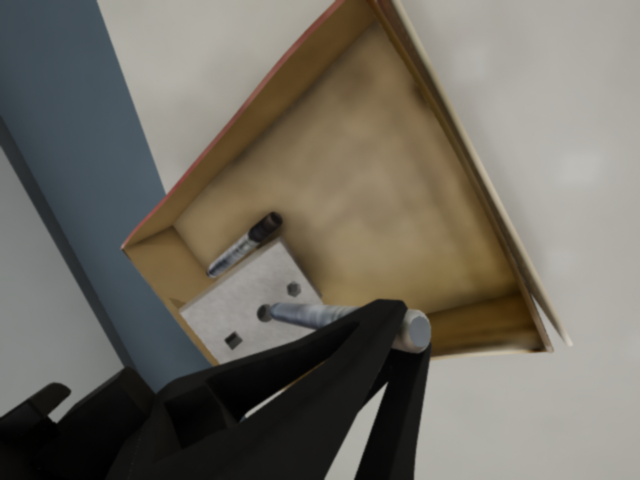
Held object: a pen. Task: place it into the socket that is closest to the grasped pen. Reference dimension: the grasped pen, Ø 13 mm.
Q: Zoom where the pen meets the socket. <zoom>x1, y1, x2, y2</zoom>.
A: <zoom>220, 270, 320, 370</zoom>
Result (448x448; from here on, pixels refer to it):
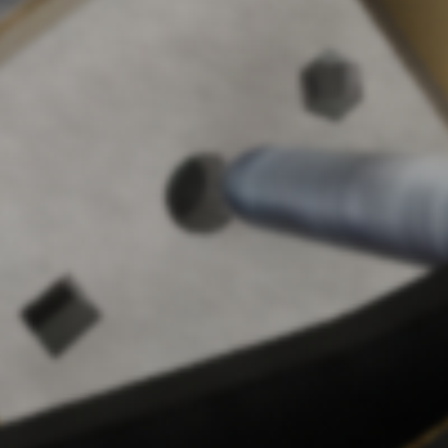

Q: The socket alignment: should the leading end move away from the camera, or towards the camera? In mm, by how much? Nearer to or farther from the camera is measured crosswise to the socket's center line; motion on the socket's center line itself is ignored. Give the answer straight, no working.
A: towards, 2.0 mm

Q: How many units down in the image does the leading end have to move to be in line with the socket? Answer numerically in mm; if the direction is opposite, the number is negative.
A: +2.9

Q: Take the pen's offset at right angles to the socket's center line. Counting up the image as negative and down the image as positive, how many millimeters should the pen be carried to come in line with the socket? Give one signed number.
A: +2.9 mm

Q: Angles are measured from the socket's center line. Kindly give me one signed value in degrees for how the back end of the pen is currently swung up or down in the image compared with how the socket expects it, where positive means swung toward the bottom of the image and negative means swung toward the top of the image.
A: -2°

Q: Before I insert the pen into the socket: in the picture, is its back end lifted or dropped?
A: Lifted

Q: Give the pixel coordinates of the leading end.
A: (233, 182)

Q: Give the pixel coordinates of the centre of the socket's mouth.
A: (204, 193)

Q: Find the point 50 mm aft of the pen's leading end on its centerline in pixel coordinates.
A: (346, 198)

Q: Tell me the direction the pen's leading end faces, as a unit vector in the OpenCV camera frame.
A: [-0.46, 0.17, 0.87]

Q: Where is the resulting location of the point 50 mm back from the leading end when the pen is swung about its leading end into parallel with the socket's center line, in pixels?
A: (344, 209)

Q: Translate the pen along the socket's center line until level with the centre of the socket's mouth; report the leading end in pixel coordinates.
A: (220, 179)
